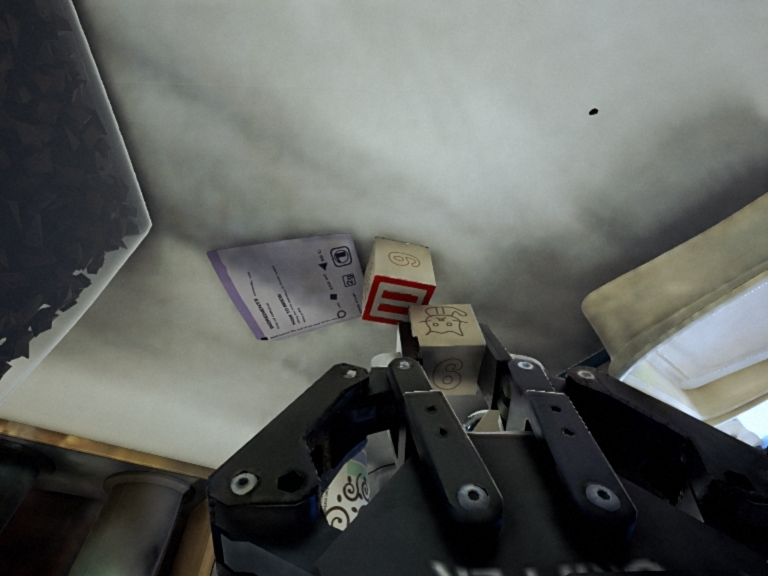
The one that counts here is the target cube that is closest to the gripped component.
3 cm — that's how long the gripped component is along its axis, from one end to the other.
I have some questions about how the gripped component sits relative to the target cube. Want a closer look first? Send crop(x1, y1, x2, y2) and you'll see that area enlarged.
crop(300, 220, 560, 480)
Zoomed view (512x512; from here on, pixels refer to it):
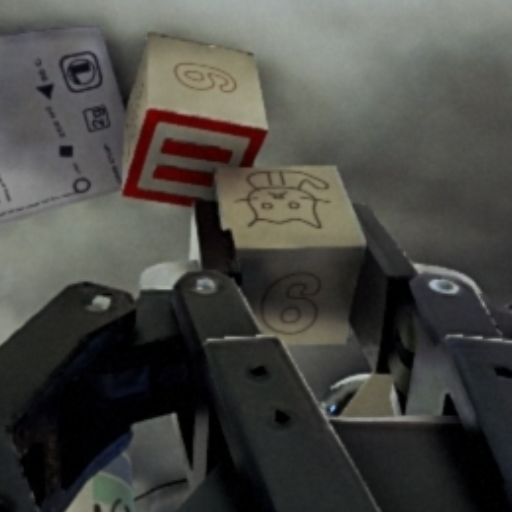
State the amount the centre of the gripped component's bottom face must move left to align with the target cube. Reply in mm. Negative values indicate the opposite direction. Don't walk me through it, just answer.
17.6
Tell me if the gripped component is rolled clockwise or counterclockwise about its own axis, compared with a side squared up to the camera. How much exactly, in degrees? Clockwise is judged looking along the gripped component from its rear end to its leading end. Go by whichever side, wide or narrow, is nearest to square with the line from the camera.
Clockwise, 14 degrees
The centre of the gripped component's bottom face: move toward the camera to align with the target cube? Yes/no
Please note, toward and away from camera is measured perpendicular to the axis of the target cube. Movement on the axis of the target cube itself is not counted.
Yes
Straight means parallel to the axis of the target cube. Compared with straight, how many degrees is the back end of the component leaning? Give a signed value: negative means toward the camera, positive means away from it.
-10°
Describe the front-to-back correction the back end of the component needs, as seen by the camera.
Leaning away from the camera
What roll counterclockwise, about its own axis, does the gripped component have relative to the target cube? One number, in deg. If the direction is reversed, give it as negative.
15
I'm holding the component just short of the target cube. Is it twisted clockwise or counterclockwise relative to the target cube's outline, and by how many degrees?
Counterclockwise, 15 degrees.
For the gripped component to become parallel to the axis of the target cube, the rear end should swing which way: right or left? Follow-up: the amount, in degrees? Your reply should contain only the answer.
Left, 1 degree
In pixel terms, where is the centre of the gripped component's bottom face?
(270, 214)
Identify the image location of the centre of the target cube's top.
(192, 165)
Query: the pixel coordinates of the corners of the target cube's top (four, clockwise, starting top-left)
(147, 108), (270, 130), (231, 215), (120, 197)
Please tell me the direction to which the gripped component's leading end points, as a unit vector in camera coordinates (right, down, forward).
[-0.02, -0.52, 0.85]
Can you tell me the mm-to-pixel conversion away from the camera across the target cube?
3.0
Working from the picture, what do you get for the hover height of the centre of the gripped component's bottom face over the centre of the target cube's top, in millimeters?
2.6 mm
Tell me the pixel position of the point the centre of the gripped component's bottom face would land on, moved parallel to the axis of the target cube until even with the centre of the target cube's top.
(268, 206)
